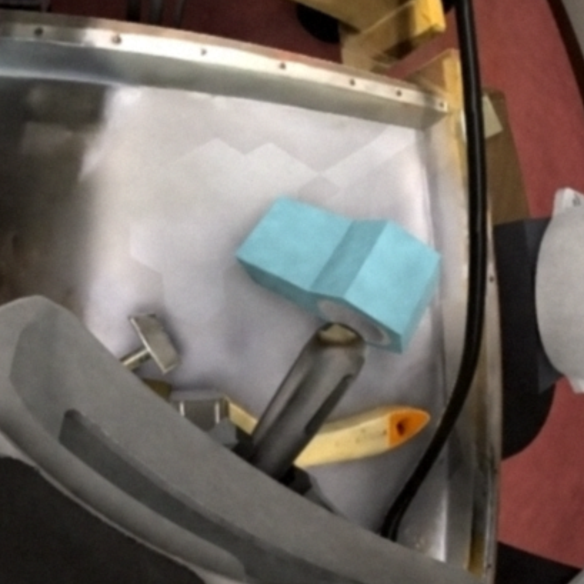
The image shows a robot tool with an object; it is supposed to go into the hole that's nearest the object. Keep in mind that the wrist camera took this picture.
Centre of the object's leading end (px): (351, 328)
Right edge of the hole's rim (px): (384, 340)
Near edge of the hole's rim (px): (358, 315)
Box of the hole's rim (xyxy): [322, 303, 384, 341]
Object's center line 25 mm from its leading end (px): (322, 373)
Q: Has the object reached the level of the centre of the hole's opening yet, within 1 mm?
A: No
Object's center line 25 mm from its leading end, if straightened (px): (323, 373)
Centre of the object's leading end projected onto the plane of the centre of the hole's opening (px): (355, 321)
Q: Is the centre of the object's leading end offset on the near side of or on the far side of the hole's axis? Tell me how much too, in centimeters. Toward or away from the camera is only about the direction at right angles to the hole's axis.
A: Unclear from this view: somewhere between 1.20 cm to the near side and 0.00 cm. A closer look or another angle would help.
